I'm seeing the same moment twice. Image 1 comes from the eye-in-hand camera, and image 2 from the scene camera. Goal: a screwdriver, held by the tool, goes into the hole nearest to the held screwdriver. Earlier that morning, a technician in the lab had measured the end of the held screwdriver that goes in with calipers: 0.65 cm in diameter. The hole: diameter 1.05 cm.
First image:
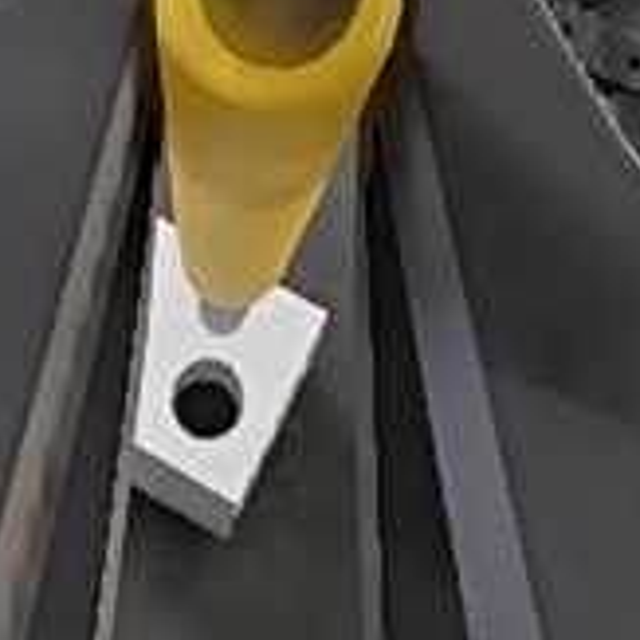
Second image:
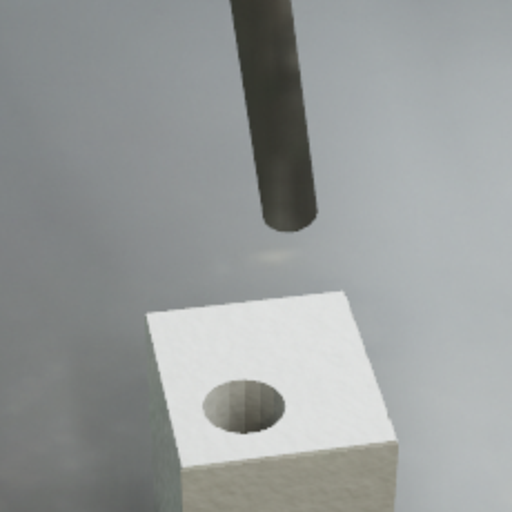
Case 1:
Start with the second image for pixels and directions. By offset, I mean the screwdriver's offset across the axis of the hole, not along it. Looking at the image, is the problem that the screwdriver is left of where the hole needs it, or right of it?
It's right of it.

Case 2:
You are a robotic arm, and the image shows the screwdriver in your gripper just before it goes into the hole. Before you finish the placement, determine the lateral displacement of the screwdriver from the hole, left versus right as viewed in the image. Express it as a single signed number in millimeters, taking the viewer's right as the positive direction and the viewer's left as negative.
+6 mm

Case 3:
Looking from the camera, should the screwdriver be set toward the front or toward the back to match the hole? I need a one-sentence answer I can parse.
It should be set toward the front.

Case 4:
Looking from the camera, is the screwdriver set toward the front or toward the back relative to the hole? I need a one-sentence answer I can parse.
It is set toward the back.

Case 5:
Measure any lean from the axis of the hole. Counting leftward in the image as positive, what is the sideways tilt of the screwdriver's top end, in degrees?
7°

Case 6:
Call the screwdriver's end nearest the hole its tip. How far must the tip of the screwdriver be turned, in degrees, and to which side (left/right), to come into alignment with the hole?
7 degrees, left

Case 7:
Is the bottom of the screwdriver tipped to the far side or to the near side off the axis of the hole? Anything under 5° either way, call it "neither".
neither
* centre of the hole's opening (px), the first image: [207, 398]
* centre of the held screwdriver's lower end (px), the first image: [222, 309]
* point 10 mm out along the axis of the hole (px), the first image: [210, 386]
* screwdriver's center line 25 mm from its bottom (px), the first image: [224, 297]
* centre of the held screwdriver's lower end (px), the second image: [290, 218]
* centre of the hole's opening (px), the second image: [244, 406]
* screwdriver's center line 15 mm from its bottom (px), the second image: [276, 115]
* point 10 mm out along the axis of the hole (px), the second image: [243, 345]
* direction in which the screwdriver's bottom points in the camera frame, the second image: [0.11, 0.67, 0.73]
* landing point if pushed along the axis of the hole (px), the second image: [288, 389]
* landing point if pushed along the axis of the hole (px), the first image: [215, 348]

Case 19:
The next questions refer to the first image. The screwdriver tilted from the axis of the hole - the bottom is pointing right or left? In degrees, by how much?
1° right
